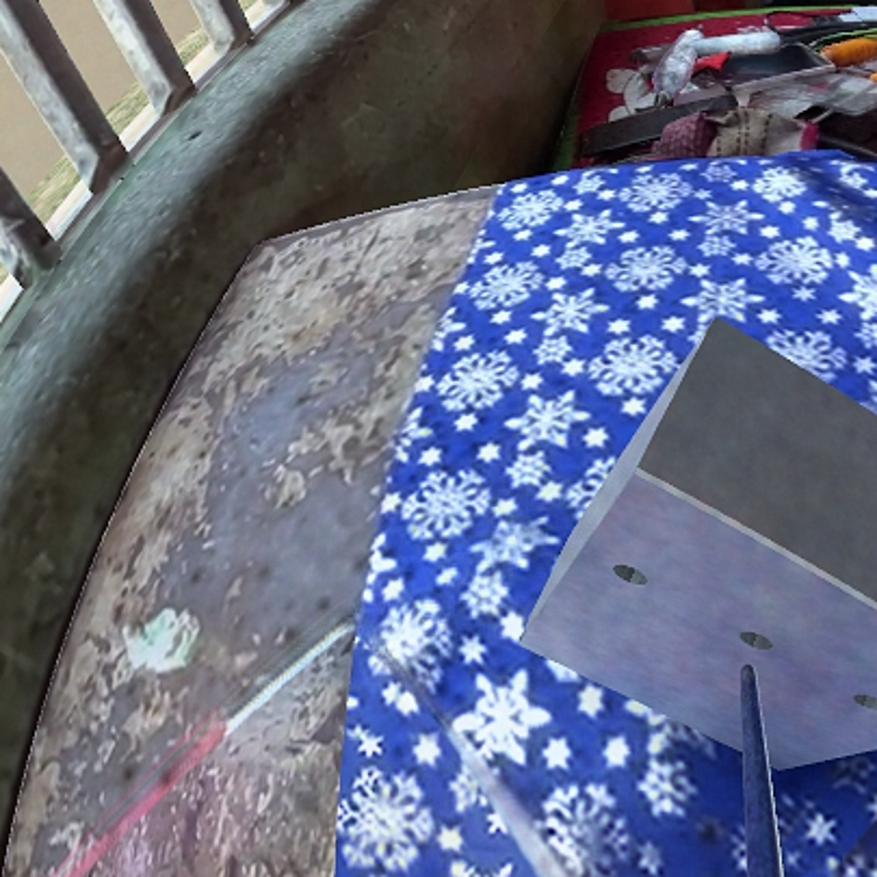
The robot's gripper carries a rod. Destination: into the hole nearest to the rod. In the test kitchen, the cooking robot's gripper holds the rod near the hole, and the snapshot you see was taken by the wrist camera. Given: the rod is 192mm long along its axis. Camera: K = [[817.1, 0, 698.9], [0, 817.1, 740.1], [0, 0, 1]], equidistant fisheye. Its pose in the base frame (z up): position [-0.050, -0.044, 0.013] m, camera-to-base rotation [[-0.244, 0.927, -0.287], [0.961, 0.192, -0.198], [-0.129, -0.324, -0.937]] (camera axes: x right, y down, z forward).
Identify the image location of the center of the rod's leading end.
[747, 663]
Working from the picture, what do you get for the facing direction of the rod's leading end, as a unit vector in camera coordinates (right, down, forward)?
[-0.05, -0.91, 0.41]
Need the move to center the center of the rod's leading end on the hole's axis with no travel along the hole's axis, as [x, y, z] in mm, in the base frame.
[0.0, 0.0, -0.2]
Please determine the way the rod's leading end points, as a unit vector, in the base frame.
[-0.95, -0.31, -0.08]
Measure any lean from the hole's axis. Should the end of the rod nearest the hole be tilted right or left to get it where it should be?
right
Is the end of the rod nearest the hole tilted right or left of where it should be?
left
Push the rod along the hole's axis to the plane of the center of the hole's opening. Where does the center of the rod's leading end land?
[755, 640]
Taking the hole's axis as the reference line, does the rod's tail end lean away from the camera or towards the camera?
Towards
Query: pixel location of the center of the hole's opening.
[756, 640]
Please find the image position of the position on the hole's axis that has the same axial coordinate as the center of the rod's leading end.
[747, 663]
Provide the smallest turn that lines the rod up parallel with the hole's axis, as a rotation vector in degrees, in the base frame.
[0, 5, -24]
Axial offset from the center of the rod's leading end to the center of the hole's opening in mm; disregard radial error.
4 mm
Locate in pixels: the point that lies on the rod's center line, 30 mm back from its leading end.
[764, 862]
